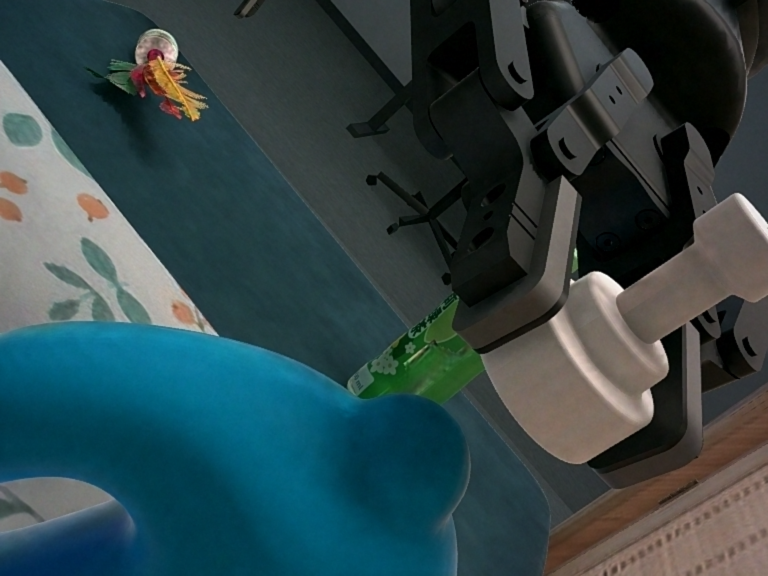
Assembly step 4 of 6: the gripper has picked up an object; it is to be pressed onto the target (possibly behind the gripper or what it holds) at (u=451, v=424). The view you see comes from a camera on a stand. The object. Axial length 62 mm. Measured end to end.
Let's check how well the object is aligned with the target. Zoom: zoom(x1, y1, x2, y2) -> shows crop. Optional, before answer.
zoom(380, 180, 750, 550)
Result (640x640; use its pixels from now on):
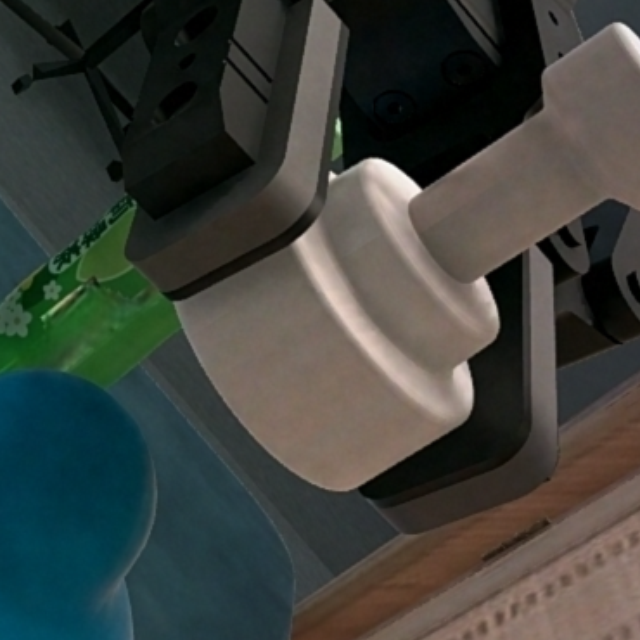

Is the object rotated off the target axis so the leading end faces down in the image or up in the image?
up

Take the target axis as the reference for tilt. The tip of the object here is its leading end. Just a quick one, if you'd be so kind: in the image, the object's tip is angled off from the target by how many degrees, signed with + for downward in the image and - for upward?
-3°

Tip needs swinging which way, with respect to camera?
Toward the camera.

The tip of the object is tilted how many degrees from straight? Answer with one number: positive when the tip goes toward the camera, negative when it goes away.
-6°

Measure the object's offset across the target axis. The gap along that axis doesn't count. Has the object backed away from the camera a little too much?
Yes

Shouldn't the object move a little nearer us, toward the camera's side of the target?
Yes

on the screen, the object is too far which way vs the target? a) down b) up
a
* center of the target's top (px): (124, 422)
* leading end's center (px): (264, 355)
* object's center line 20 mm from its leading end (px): (404, 264)
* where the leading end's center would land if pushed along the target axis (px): (145, 443)
